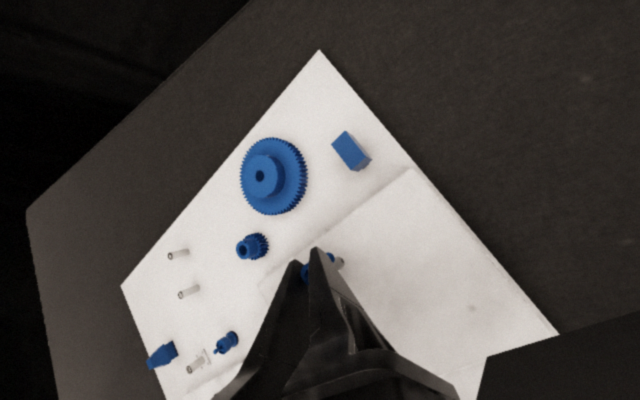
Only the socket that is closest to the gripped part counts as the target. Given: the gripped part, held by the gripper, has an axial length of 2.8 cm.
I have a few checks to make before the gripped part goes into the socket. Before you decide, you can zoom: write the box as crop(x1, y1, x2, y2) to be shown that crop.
crop(280, 210, 380, 310)
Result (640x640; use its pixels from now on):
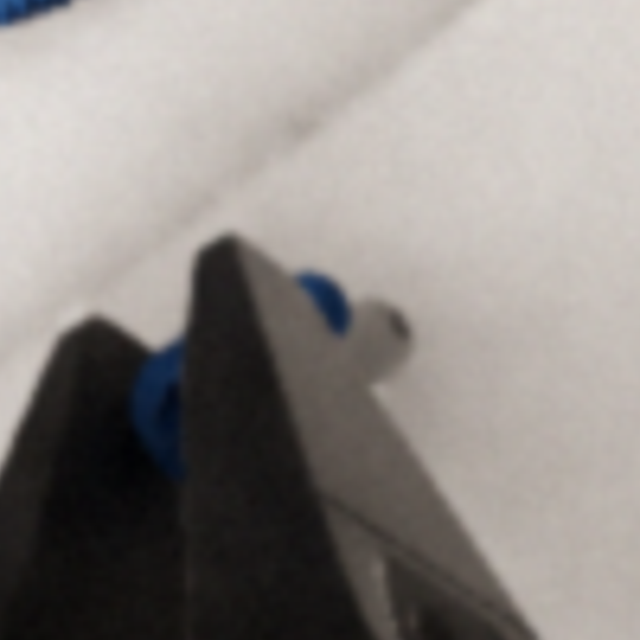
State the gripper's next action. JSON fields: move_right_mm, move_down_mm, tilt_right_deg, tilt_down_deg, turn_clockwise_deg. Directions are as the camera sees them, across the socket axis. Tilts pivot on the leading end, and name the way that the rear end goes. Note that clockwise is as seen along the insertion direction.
{"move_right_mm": 2.9, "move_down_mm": 5.5, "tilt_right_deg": -3, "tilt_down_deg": -3, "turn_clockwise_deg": 0}
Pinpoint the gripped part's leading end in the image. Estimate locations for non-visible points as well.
(313, 309)
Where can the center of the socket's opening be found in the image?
(372, 339)
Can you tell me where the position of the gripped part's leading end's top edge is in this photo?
(312, 269)
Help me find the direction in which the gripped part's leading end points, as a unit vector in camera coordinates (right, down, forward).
[0.39, -0.10, 0.92]
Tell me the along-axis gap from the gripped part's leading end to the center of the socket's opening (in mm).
9.1
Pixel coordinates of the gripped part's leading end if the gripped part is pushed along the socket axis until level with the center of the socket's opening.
(347, 285)
